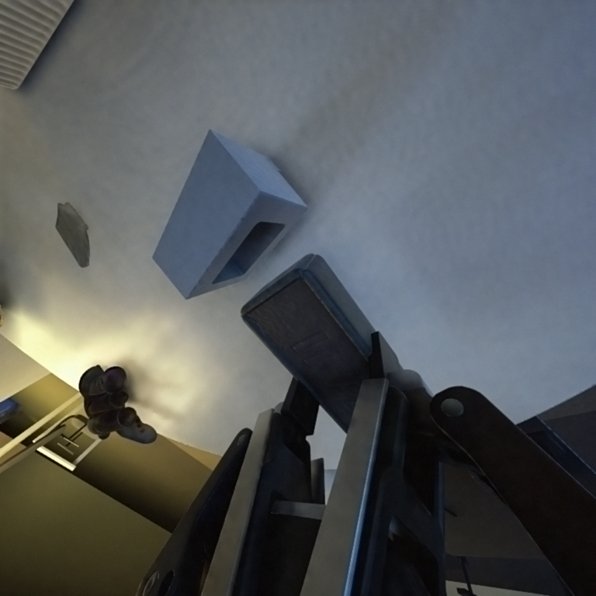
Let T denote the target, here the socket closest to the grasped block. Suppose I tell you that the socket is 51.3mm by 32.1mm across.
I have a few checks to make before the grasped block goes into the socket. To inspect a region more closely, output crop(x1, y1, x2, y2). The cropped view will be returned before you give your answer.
crop(110, 110, 480, 480)
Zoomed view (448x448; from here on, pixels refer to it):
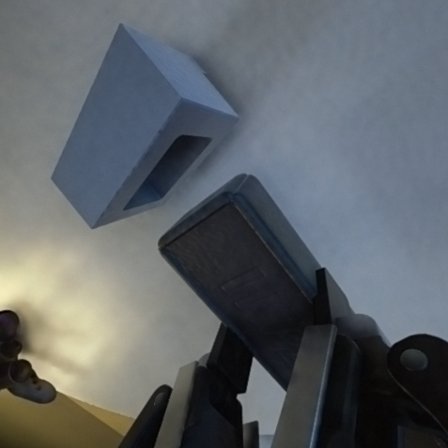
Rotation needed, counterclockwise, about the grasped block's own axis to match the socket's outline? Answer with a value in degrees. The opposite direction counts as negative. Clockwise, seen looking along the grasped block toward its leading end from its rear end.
-1
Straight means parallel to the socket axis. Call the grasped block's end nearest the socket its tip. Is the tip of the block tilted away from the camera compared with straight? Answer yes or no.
no
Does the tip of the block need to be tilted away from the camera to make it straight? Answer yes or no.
yes
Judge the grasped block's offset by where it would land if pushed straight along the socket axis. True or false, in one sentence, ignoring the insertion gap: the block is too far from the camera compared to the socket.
False, it is not too far from the camera.
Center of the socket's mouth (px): (168, 174)
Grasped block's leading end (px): (199, 205)
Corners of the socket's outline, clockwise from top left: (178, 134), (214, 137), (161, 199), (120, 211)
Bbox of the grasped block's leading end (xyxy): [153, 169, 243, 242]
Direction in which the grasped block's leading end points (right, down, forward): [-0.61, -0.76, -0.21]
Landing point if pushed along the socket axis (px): (165, 163)
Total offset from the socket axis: 12.5 mm
